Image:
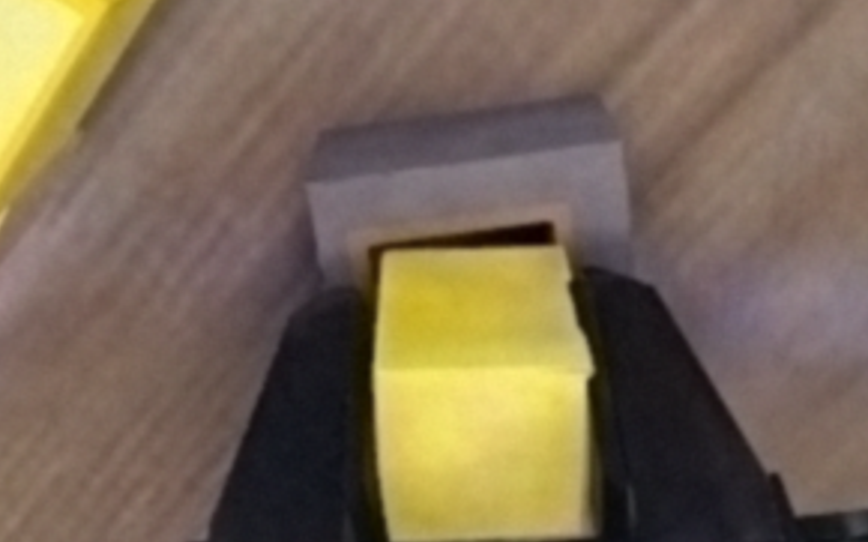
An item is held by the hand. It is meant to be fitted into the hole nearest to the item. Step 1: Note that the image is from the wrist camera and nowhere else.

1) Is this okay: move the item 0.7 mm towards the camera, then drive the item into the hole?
No. Tilt the item's tail end 4.1° towards the camera, pivoting on its leading end. Turn it 6.8° counterclockwise, as seen from its tail end. Then make that move, and slide it straight in.

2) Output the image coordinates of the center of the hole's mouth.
(471, 315)

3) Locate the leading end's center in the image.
(473, 323)

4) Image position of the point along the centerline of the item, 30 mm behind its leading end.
(483, 455)

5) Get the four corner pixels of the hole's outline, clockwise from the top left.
(366, 245), (553, 220), (571, 381), (394, 405)

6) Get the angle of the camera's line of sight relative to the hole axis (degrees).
30.9°

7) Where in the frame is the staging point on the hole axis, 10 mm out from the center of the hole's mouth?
(475, 349)

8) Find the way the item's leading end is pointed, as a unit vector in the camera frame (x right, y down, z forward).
[-0.04, -0.37, 0.93]

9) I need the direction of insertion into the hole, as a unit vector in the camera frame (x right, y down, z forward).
[-0.04, -0.30, 0.95]

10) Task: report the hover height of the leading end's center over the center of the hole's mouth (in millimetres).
1.2 mm

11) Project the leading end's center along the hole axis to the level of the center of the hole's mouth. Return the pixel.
(473, 319)

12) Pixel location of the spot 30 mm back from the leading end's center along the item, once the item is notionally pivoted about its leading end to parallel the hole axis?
(485, 442)
